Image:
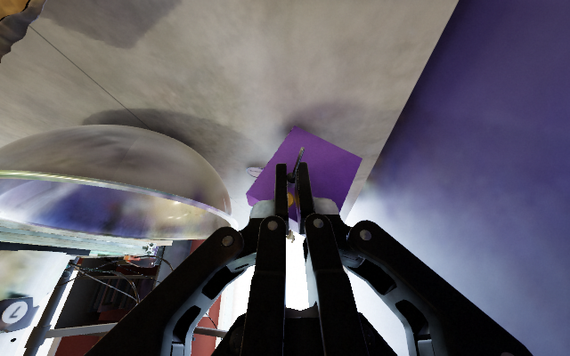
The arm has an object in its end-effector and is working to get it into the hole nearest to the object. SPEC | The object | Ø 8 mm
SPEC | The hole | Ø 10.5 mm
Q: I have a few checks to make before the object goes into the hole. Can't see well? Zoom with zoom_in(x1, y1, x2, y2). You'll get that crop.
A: zoom_in(240, 120, 340, 220)
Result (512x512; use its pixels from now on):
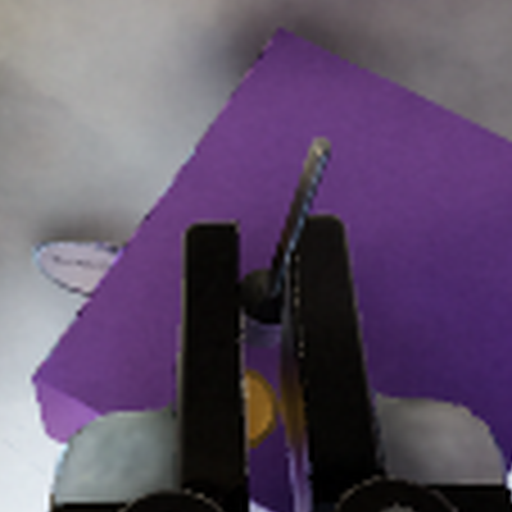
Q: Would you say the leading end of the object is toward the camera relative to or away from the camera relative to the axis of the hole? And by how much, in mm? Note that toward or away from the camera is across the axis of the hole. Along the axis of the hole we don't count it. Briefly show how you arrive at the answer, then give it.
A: Leading end at (259, 324), hole at (235, 407)
Gap along the axis ≈ 17.5 mm
Pushed straight in, it lands at (244, 375)
Its miss has a component of 32.8 px away from the camera
Scale that way ≈ 6.44 px/mm
Offset = 32.8 / 6.44 = 5.1 mm
Final answer: 5.1 mm away
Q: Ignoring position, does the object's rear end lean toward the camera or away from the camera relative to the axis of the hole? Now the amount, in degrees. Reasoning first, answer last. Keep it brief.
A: If it were straight, the object would be seen about 26° from end-on
It's seen about 29° from end-on
Its rear end leans 29 - 26 = 3° away from the camera, so its leading end points toward the camera
Final answer: 3 deg away
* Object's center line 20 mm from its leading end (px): (287, 243)
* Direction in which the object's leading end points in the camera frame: [-0.13, 0.48, 0.87]
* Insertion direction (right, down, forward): [-0.10, 0.45, 0.89]
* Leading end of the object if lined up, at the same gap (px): (249, 359)
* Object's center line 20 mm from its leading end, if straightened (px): (280, 248)
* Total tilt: 3 deg
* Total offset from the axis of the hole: 5.1 mm
